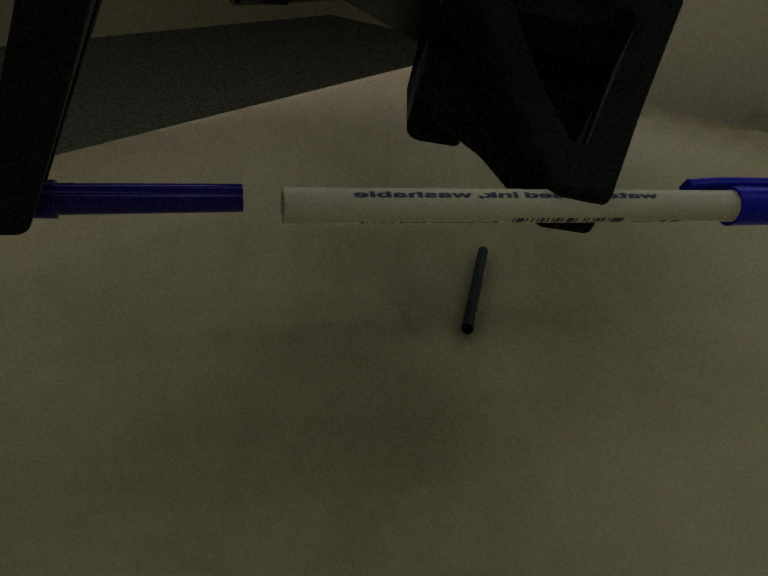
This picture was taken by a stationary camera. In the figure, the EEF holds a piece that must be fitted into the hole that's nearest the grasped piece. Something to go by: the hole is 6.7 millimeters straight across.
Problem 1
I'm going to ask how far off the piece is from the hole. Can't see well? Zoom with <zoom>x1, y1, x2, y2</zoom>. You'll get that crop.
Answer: <zoom>30, 60, 320, 350</zoom>
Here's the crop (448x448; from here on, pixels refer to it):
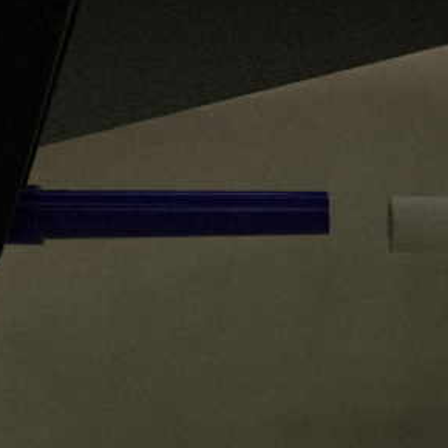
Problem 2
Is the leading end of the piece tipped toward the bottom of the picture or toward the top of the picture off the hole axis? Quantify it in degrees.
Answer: 0.6° up
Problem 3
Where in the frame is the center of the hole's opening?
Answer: (390, 225)
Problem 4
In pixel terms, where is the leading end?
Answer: (328, 213)
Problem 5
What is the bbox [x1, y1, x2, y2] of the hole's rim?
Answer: [387, 201, 393, 249]
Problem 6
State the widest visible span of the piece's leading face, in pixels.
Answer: 44
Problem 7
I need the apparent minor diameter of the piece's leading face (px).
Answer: 3
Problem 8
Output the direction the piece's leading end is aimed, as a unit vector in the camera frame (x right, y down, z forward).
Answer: [0.97, -0.04, 0.26]
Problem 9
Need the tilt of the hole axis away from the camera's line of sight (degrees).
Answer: 83.2
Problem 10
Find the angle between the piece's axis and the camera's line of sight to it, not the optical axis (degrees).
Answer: 86.3
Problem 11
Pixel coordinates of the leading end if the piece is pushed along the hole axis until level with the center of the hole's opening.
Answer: (392, 213)
